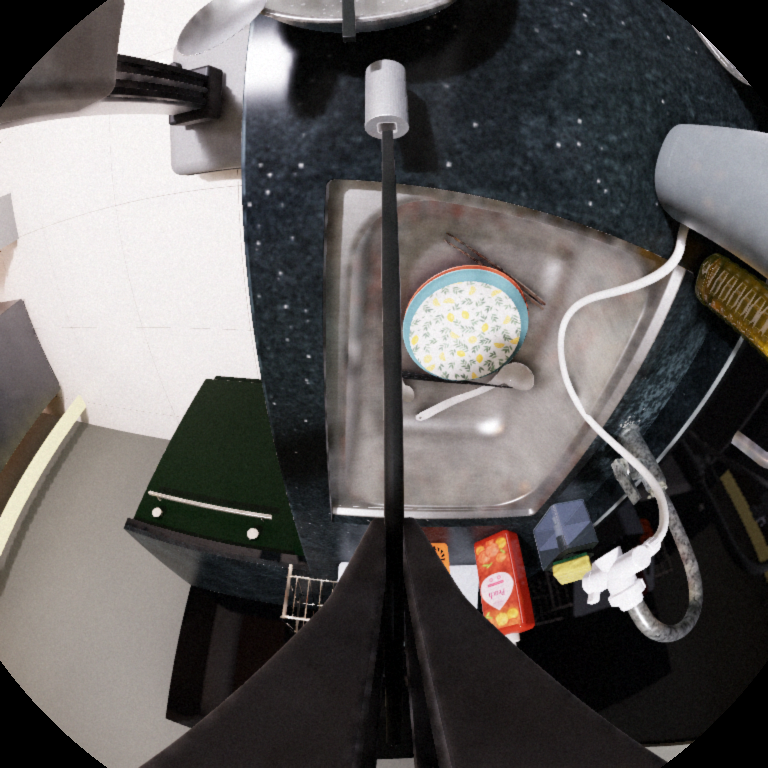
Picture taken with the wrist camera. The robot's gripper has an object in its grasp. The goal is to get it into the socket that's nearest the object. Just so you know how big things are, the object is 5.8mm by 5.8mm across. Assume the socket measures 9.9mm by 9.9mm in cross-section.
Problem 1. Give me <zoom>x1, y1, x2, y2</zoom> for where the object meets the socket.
<zoom>330, 60, 450, 180</zoom>
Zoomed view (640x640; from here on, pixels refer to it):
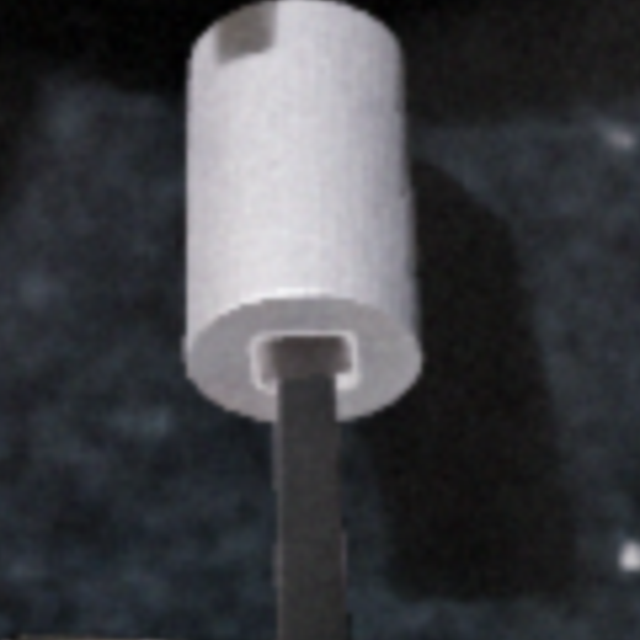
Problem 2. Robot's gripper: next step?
Tilt the object's back end 30° away from the camera, pivoting on its leading end. Shift the object 9.5 mm away from the camera. Then push it straight in.
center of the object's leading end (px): [307, 397]
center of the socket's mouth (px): [304, 362]
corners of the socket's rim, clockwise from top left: [254, 338], [348, 333], [353, 385], [262, 389]
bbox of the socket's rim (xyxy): [254, 333, 353, 389]
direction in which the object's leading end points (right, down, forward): [0.00, -0.92, 0.39]
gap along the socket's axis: 12.4 mm
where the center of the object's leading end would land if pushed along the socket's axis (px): [305, 311]
